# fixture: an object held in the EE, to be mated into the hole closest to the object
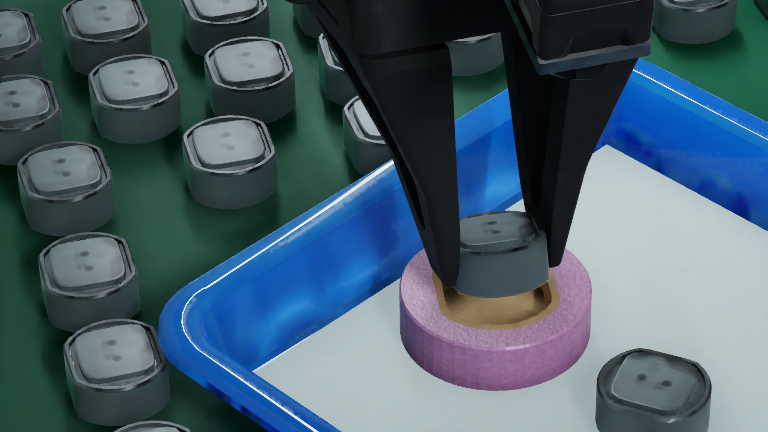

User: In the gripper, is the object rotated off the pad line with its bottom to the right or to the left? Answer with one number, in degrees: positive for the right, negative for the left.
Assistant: 0
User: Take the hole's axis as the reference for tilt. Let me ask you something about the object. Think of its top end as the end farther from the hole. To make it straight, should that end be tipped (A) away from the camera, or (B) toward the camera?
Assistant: B
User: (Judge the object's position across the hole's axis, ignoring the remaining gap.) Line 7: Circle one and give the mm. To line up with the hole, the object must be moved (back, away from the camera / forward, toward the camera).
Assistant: Back, away from the camera, 3 mm
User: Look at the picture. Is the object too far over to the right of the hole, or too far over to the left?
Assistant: right
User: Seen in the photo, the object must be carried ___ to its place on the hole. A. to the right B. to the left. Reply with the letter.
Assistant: B
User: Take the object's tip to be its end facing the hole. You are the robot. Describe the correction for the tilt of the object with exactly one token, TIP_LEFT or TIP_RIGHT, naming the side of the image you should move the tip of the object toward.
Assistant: TIP_LEFT
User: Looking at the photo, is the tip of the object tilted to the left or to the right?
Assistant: To the right.
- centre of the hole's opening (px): [495, 285]
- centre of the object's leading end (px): [499, 277]
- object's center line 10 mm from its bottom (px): [495, 241]
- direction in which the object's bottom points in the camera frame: [0.10, 0.92, 0.37]
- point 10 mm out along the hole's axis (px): [495, 255]
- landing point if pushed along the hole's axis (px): [498, 292]
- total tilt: 17°
